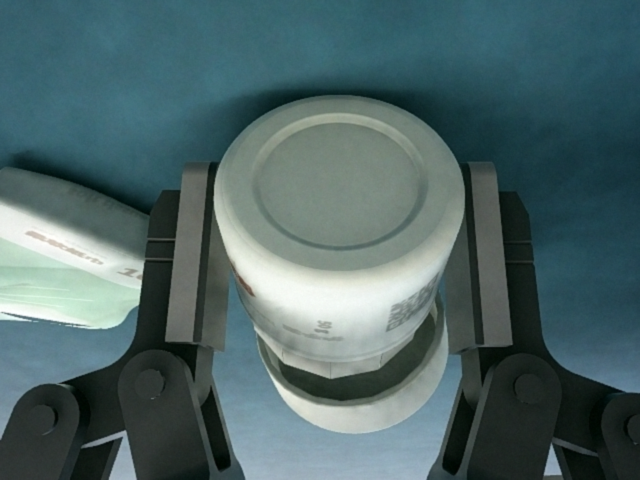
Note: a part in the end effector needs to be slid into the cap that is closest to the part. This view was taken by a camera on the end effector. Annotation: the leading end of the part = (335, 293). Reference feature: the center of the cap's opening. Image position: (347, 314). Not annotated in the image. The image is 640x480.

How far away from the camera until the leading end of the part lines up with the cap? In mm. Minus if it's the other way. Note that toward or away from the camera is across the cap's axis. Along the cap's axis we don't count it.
-4

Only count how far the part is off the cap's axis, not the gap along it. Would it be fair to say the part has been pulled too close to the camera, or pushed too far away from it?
pushed

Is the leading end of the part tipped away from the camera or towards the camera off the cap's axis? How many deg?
7° away

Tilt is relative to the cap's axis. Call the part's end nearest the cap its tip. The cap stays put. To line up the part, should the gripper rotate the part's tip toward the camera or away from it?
Rotate the tip 7° toward the camera.

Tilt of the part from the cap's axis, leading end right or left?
left

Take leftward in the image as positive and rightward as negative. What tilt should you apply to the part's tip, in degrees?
-9°
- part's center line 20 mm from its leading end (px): (336, 254)
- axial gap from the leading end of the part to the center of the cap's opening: 6 mm
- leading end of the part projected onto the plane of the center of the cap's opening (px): (339, 305)
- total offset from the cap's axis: 4 mm
